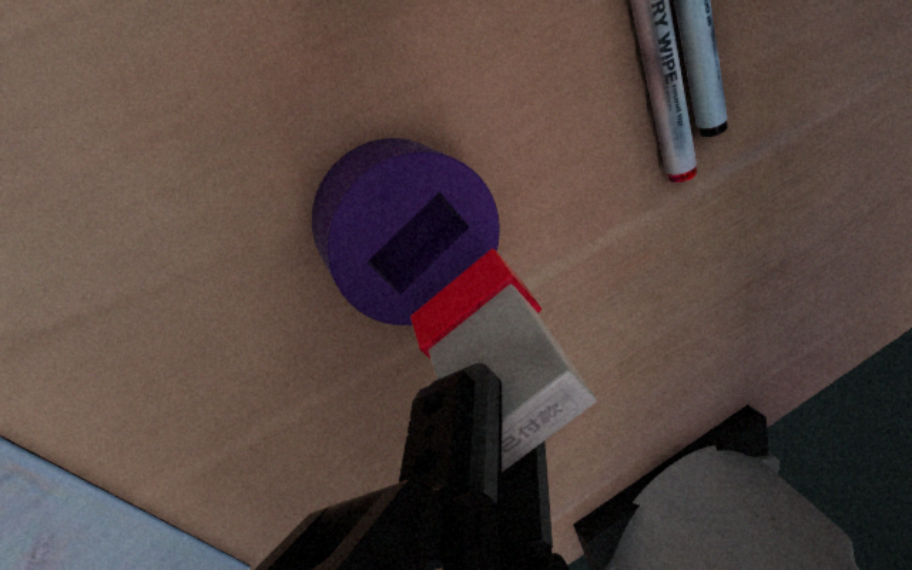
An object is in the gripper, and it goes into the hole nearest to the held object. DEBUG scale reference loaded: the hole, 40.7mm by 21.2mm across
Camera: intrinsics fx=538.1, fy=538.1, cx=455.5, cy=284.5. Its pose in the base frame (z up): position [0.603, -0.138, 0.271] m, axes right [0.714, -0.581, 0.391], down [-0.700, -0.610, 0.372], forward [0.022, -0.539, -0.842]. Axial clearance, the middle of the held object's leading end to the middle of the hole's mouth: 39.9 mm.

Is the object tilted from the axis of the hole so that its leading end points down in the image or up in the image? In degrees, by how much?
up, 5 degrees
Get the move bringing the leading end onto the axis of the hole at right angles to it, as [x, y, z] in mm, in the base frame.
[2.3, 7.8, 0.0]
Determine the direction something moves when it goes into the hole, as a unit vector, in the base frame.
[0.00, 0.00, -1.00]
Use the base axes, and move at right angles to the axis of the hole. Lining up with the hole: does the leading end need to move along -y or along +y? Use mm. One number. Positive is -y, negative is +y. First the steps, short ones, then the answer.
Move right ≈ -3.1 mm, along [0.78, -0.63, 0.00]
Move down in the image ≈ -7.5 mm, along [-0.63, -0.78, 0.00]
y: -3.1 × -0.63 + -7.5 × -0.78 = 7.8 mm
=> -7.8
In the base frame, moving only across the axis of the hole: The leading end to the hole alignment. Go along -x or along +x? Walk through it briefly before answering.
Move right ≈ -3.1 mm, along [0.78, -0.63, 0.00]
Move down in the image ≈ -7.5 mm, along [-0.63, -0.78, 0.00]
x: -3.1 × 0.78 + -7.5 × -0.63 = 2.3 mm
=> +x
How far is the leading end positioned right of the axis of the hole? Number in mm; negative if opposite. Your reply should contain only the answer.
3.1
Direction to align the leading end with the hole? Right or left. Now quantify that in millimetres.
left, 3.1 mm
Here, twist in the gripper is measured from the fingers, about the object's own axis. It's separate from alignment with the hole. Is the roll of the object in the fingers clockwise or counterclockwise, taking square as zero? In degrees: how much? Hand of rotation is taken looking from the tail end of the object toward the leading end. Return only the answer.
counterclockwise, 1 degree
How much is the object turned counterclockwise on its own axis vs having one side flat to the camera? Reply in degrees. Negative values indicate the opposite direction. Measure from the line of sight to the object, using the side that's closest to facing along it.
16
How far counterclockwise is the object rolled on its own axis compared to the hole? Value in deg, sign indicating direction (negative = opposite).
1
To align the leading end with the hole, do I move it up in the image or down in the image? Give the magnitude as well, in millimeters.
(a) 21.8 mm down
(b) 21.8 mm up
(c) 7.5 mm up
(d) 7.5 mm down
c
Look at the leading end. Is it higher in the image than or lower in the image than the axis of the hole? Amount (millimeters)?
lower, 7.5 mm
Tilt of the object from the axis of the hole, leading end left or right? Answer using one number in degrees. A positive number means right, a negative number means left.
10
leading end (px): (466, 298)
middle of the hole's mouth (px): (419, 244)
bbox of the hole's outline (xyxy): [366, 191, 469, 294]
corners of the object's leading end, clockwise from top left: (409, 315), (492, 246), (522, 280), (441, 345)
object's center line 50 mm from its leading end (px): (509, 387)
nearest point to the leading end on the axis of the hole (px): (457, 279)
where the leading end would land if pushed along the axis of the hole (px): (427, 260)
